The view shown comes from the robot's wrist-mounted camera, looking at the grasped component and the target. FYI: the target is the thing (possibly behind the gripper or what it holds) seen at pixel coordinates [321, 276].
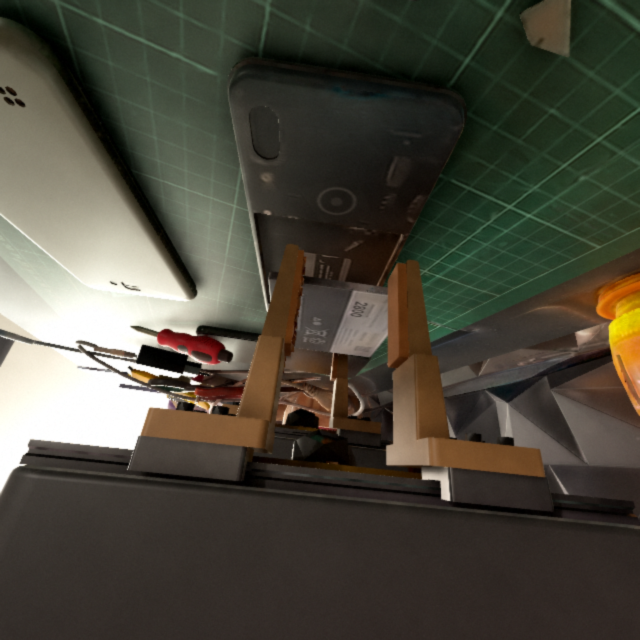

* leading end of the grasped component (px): (331, 320)
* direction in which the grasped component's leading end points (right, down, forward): [0.10, -0.90, 0.42]
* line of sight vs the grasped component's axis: 65°
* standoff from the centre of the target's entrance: 23 mm
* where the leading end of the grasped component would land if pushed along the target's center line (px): (335, 282)
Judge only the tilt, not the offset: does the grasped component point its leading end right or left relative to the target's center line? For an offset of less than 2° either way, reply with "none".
none
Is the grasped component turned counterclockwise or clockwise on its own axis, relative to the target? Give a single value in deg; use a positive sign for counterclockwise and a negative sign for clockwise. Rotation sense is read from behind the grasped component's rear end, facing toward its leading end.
-1
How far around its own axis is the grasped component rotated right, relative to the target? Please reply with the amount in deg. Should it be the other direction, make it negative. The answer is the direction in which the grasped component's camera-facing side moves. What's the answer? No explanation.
1
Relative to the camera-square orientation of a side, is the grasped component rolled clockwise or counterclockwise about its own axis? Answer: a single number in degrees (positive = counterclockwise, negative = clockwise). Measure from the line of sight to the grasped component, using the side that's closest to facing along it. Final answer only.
-5
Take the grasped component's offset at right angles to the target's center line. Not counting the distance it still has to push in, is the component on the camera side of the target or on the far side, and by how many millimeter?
On the far side, 4 mm.
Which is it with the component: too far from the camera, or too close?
Too far from the camera, 4 mm.
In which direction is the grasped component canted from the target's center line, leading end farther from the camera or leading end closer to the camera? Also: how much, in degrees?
0°
